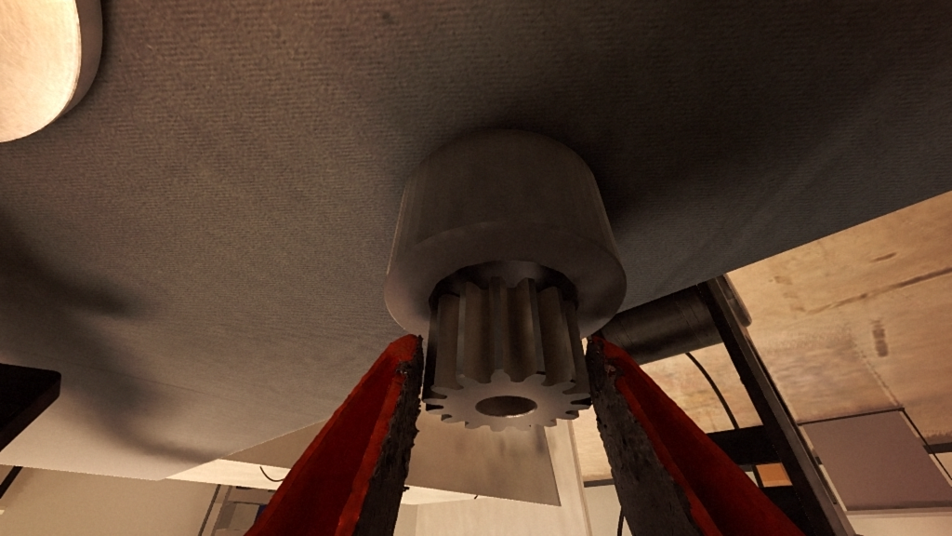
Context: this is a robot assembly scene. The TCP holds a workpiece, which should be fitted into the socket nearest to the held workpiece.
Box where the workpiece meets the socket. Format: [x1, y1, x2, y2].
[330, 180, 590, 440]
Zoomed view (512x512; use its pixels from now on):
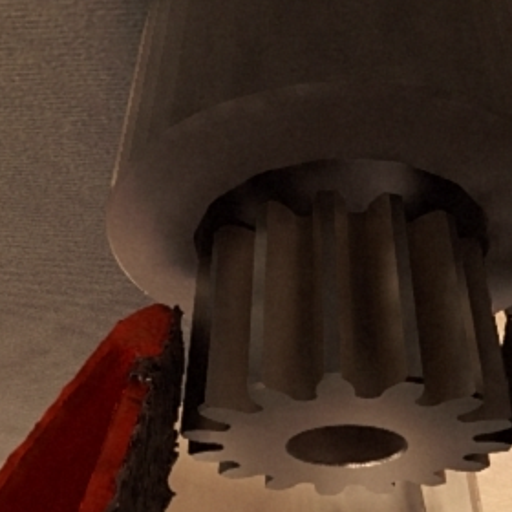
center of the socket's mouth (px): (340, 251)
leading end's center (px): (339, 275)
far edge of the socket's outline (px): (343, 318)
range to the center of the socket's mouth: 10.6 cm
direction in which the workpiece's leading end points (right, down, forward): [0.01, -0.76, 0.64]
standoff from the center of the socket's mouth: 2.0 mm
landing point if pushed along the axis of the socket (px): (339, 263)
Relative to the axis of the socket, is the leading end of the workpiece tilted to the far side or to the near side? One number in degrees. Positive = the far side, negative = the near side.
2
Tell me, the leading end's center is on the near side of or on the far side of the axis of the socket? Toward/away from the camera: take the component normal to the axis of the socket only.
far side
